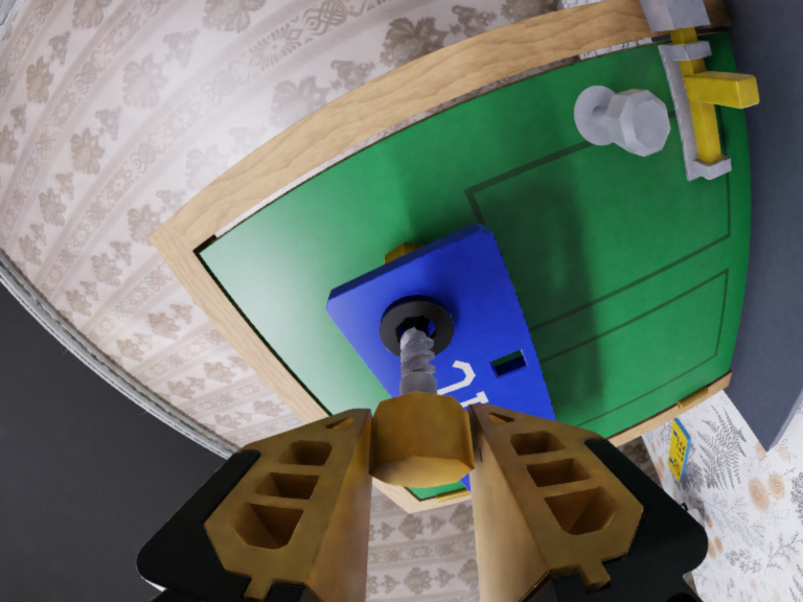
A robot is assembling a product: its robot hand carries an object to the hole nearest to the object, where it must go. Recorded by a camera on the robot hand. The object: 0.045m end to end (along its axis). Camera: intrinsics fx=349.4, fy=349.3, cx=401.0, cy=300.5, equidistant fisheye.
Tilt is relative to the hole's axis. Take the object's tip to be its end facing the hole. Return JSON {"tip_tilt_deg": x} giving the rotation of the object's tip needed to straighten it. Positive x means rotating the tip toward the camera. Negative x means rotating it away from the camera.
{"tip_tilt_deg": -11}
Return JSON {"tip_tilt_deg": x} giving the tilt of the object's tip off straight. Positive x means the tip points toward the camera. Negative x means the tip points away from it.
{"tip_tilt_deg": 11}
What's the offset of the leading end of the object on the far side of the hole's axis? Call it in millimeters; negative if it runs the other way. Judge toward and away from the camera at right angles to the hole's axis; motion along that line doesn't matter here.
-0.3
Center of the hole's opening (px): (416, 332)
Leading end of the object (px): (416, 335)
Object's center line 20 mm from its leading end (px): (418, 389)
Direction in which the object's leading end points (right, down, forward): [0.00, -0.68, 0.73]
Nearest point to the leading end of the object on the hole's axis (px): (416, 336)
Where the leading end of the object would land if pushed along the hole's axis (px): (416, 332)
